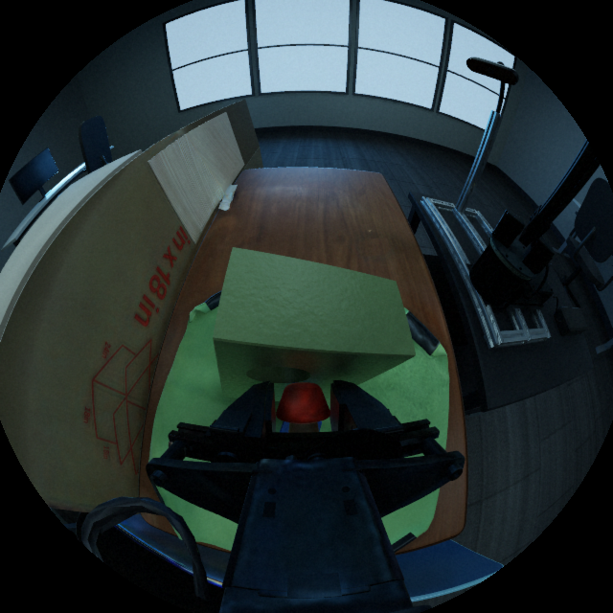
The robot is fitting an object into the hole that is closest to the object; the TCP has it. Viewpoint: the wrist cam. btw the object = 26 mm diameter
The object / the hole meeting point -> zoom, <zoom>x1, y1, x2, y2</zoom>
<zoom>150, 300, 370, 520</zoom>
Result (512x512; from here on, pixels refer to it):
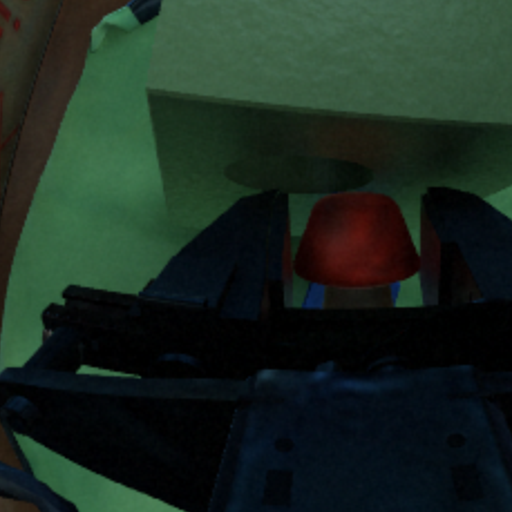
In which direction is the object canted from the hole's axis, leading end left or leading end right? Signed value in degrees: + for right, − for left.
-1
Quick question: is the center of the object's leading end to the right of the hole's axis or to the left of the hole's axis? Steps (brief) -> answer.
Leading end at x=355, y=192, hole at x=299, y=177
Gap along the axis ≈ 3.3 mm
Pushed straight in, it lands at x=354, y=176
Its miss has a component of 55.8 px right
Scale that way ≈ 4.83 px/mm
Offset = 55.8 / 4.83 = 11.6 mm
Final answer: Right
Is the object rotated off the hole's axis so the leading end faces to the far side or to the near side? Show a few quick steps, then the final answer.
If it were straight, the object would be seen about 77° from end-on
It's seen about 93° from end-on
Its back end leans 93 - 77 = 16° to the far side, so its leading end points to the near side
Final answer: Near side
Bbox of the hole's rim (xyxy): [222, 155, 375, 194]
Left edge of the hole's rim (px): x=224, y=175
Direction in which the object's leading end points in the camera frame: [-0.02, -0.96, 0.28]
